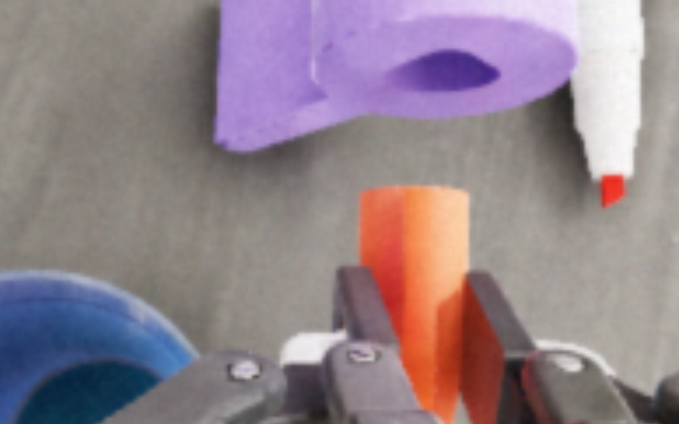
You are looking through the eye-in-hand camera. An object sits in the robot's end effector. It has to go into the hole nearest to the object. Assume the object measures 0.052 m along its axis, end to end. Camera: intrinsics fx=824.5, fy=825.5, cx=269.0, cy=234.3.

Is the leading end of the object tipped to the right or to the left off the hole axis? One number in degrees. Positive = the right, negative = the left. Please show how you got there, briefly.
Leading end at [414, 193]
30 mm back along its center line: [412, 337]
If it were straight, that would be at [414, 336]
The difference has a component of 2.1 px to the left
At about 4.98 px/mm, that's 2.1 / 4.98 = 0.4 mm
Its back end leans asin(0.4 / 30) = 1° that way, so its leading end points to the right
Answer: 1
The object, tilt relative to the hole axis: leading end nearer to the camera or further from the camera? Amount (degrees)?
3 deg nearer
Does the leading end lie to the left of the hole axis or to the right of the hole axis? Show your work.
Leading end at [414, 193], hole at [441, 74]
Gap along the axis ≈ 26.4 mm
Pushed straight in, it lands at [413, 75]
Its miss has a component of 27.2 px to the left
Scale that way ≈ 4.72 px/mm
Offset = 27.2 / 4.72 = 5.8 mm
Answer: left
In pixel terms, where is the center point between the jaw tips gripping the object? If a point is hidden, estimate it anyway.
[411, 310]
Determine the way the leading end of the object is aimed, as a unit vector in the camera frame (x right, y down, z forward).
[0.04, -0.99, 0.14]
